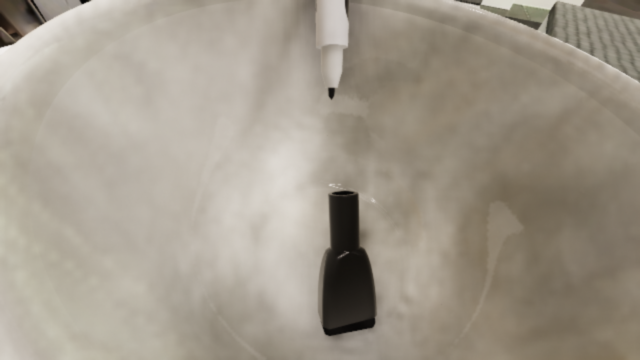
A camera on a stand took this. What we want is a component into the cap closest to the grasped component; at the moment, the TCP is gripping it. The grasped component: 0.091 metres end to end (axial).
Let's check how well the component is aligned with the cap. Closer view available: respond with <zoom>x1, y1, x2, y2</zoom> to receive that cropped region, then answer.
<zoom>240, 0, 530, 290</zoom>
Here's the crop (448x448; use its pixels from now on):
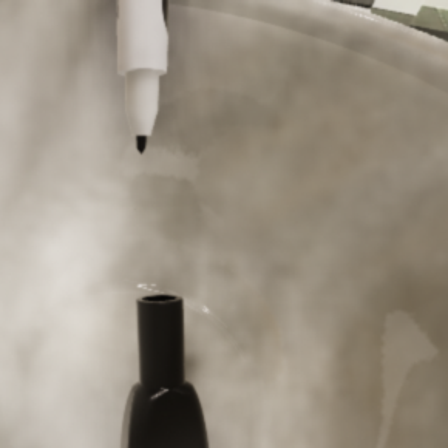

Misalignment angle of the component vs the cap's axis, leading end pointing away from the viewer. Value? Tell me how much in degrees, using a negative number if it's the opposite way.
11

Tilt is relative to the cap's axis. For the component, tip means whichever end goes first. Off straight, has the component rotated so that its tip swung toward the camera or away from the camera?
Away from the camera

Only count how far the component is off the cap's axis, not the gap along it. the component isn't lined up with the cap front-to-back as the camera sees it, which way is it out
back, away from the camera

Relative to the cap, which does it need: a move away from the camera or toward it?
toward

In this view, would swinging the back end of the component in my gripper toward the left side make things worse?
No

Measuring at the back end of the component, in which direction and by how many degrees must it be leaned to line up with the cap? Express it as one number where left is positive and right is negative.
+3°
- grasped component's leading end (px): (141, 155)
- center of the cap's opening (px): (159, 298)
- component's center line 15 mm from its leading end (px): (142, 78)
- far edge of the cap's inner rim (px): (158, 295)
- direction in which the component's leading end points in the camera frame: [0.00, 0.95, 0.31]
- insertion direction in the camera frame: [0.04, 0.99, 0.11]
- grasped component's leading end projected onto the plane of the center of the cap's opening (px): (146, 295)
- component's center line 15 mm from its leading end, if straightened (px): (138, 82)
